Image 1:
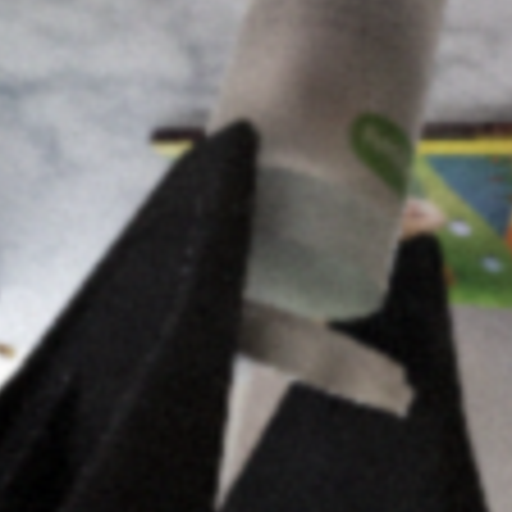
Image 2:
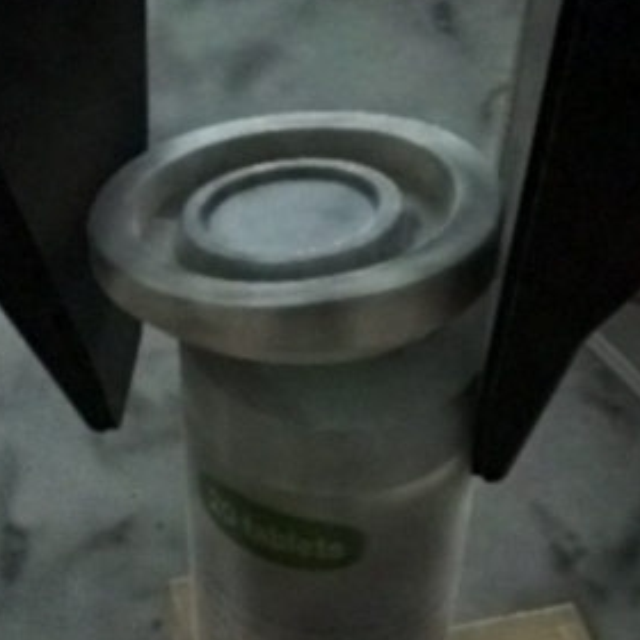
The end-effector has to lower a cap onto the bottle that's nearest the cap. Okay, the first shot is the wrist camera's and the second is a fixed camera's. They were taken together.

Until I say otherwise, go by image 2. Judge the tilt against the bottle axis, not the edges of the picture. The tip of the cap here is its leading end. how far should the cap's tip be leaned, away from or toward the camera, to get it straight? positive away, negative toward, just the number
+13°
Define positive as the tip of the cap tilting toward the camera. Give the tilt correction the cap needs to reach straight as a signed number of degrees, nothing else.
-13
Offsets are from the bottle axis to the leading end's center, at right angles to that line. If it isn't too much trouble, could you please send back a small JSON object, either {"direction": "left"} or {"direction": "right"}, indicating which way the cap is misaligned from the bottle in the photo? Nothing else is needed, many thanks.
{"direction": "left"}
